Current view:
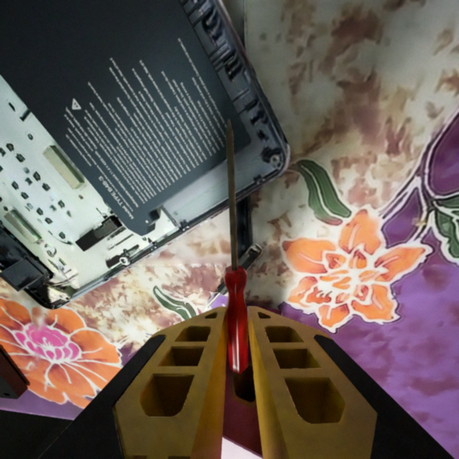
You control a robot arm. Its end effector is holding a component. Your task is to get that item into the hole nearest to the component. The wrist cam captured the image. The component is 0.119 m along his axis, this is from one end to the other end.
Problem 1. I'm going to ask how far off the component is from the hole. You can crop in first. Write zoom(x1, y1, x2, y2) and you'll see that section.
zoom(180, 290, 320, 430)
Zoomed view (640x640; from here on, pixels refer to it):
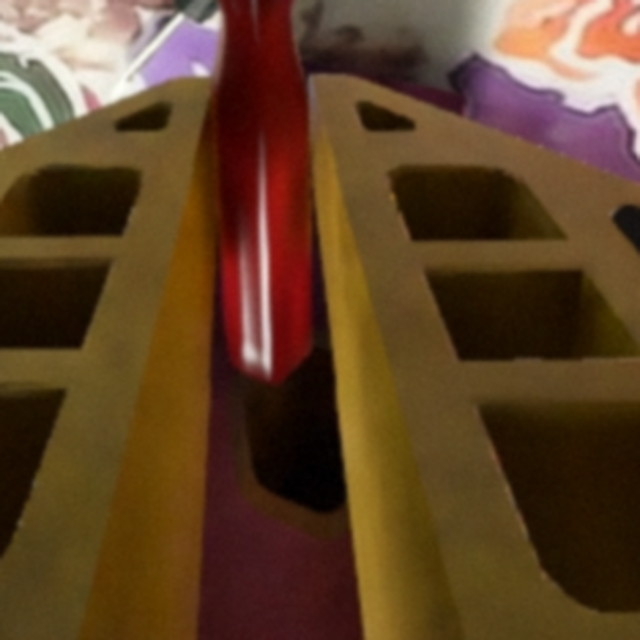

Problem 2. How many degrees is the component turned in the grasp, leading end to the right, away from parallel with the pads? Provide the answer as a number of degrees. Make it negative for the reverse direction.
0

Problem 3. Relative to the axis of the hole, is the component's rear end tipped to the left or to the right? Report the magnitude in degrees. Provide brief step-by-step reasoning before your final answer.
Leading end at (268, 351)
30 mm back along its center line: (260, 139)
If it were straight, that would be at (253, 162)
The difference has a component of 7.1 px to the right
At about 9.31 px/mm, that's 7.1 / 9.31 = 0.8 mm
Its rear end leans asin(0.8 / 30) = 2° that way, so its leading end points to the left
Answer: right, 2°

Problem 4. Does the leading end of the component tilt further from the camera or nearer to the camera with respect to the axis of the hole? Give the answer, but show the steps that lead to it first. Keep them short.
If it were straight, the component would be seen about 31° from end-on
It's seen about 36° from end-on
Its rear end leans 36 - 31 = 5° further from the camera, so its leading end points nearer to the camera
Answer: nearer

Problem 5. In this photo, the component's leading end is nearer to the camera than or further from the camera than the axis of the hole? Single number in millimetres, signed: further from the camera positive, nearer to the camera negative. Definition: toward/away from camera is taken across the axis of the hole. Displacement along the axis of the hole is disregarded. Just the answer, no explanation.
3.1

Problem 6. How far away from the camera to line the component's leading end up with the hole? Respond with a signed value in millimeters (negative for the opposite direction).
-3.1

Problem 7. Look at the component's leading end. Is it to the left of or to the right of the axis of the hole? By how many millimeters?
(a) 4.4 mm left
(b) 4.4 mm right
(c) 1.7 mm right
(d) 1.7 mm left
a

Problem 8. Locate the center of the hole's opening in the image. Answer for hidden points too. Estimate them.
(310, 419)

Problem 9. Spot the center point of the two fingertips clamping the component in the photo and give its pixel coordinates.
(260, 111)

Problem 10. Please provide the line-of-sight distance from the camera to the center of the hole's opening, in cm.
12.0 cm

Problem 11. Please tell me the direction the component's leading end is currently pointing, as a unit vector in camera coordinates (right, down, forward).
[0.04, 0.97, 0.24]

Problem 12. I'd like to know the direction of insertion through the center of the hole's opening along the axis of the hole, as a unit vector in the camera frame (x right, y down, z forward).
[0.07, 0.94, 0.33]

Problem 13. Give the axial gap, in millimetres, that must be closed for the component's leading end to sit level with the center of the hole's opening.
7.0 mm

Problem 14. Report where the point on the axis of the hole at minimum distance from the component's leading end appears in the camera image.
(308, 380)

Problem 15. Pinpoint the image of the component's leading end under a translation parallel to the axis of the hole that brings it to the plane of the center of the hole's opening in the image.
(271, 389)
